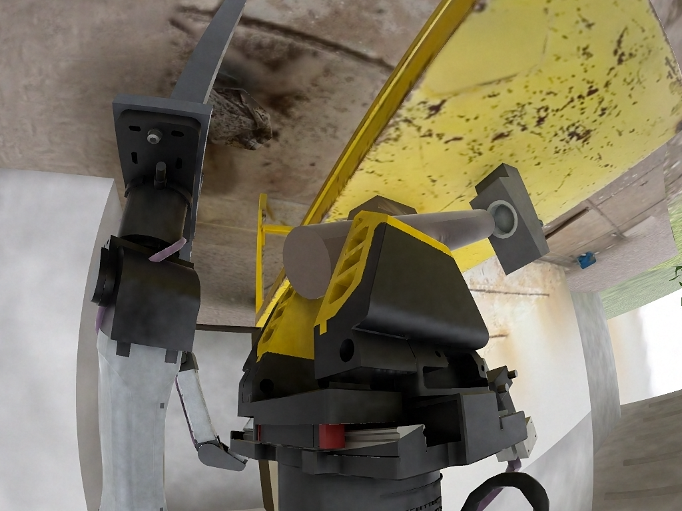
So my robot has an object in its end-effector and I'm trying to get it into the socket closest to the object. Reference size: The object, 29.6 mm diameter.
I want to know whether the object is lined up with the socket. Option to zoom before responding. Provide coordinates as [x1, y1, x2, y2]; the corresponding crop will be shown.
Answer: [380, 130, 540, 290]
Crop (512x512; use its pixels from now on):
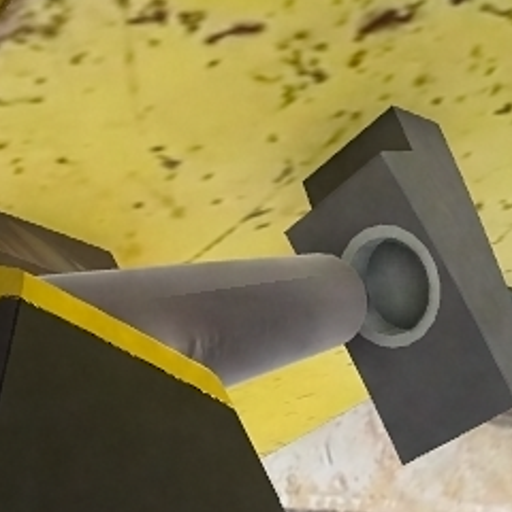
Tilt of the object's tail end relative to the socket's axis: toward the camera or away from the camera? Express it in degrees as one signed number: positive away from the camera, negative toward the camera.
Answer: -17
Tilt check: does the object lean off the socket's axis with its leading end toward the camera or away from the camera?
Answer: away
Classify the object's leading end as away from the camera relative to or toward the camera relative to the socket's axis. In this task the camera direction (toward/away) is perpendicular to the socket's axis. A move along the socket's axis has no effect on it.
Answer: away
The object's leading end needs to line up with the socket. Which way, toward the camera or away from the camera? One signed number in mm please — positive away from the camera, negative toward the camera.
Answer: -20
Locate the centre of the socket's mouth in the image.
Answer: [387, 286]
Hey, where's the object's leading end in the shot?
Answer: [322, 301]
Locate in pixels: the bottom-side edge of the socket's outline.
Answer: [398, 335]
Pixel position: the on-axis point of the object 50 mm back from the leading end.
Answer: [267, 313]
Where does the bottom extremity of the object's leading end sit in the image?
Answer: [332, 348]
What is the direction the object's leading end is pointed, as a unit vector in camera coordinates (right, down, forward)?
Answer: [0.69, -0.15, 0.71]
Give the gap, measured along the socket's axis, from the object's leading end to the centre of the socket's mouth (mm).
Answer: 9 mm
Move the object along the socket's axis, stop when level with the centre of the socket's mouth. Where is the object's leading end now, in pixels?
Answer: [336, 298]
